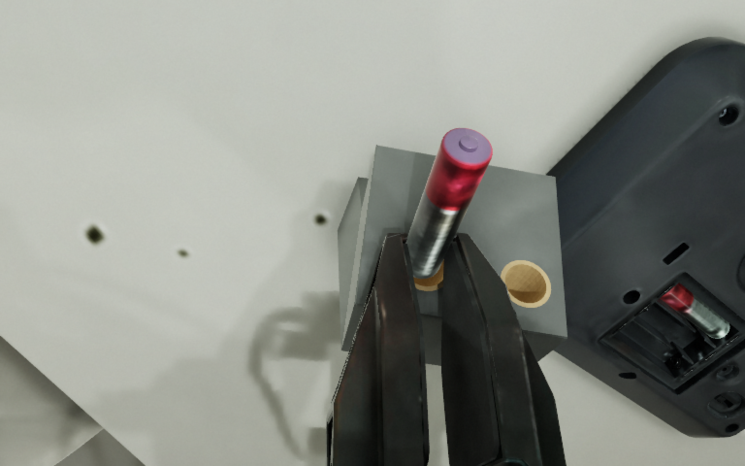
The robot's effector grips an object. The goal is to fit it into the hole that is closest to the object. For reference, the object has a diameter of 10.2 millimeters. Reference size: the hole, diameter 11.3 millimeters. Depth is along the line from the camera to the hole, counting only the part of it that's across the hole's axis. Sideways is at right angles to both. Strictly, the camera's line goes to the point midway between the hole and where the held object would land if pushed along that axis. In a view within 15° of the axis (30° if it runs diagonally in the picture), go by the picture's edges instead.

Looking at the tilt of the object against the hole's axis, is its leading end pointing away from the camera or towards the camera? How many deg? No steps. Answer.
towards, 4°
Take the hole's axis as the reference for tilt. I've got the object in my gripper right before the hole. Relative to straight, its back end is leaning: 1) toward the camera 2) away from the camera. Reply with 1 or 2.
2
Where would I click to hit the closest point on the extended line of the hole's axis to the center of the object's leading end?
[428, 260]
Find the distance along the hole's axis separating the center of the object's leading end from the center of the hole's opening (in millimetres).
3.4 mm
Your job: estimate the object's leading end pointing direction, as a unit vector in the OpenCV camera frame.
[-0.15, 0.57, 0.81]
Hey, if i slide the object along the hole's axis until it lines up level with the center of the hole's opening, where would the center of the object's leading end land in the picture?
[416, 268]
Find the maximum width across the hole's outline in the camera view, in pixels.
43 px
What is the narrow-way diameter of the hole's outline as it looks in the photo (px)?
37 px
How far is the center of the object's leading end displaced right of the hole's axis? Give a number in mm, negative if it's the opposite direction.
-1.7
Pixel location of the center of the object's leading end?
[419, 263]
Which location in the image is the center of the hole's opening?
[425, 266]
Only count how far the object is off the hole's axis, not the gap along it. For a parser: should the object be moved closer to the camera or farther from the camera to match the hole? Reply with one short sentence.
It should be moved farther from the camera.
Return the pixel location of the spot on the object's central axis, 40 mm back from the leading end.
[463, 156]
